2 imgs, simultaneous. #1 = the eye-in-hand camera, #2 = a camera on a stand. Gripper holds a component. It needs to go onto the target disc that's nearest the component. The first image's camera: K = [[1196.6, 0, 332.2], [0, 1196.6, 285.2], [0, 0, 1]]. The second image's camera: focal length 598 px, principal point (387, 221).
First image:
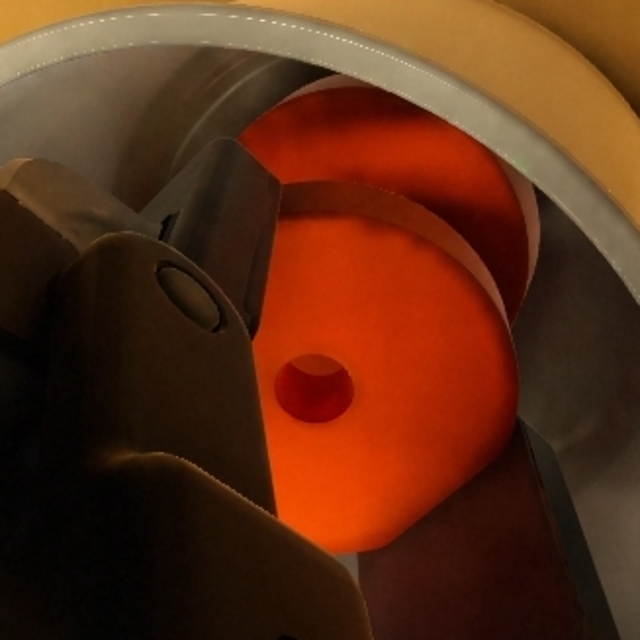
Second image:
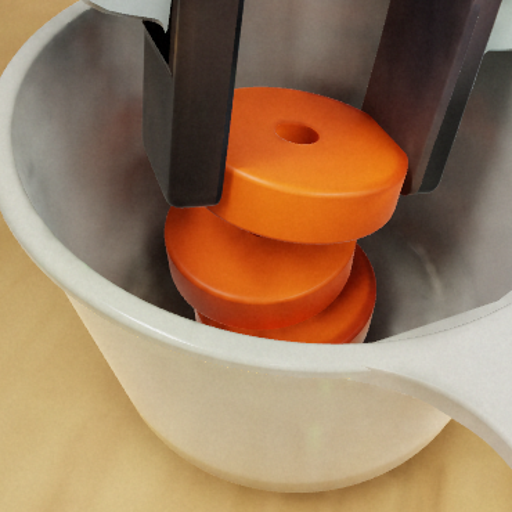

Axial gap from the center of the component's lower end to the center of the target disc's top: 13.1 mm
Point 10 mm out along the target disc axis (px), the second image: (263, 185)
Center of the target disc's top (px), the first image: (359, 253)
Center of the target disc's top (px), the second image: (263, 221)
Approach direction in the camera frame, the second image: [-0.16, 0.65, 0.74]
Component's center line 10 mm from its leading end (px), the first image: (325, 397)
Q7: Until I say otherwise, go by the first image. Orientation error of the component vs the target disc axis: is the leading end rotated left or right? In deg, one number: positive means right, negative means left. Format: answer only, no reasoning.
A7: -16
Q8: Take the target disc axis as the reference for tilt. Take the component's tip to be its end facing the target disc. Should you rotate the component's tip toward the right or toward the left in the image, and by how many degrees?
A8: Toward the right, 16°
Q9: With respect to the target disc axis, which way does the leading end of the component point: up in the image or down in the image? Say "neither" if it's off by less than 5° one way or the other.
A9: neither
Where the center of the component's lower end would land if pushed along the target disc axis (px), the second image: (290, 230)
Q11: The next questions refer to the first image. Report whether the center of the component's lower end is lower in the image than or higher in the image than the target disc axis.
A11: Lower
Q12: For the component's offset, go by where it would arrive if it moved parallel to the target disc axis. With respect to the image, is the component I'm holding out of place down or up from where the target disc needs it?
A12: down
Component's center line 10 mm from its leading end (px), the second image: (304, 132)
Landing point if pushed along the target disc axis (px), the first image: (361, 300)
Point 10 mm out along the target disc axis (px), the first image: (332, 286)
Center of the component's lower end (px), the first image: (327, 349)
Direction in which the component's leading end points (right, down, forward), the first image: [0.02, -0.40, 0.91]
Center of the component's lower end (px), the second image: (293, 182)
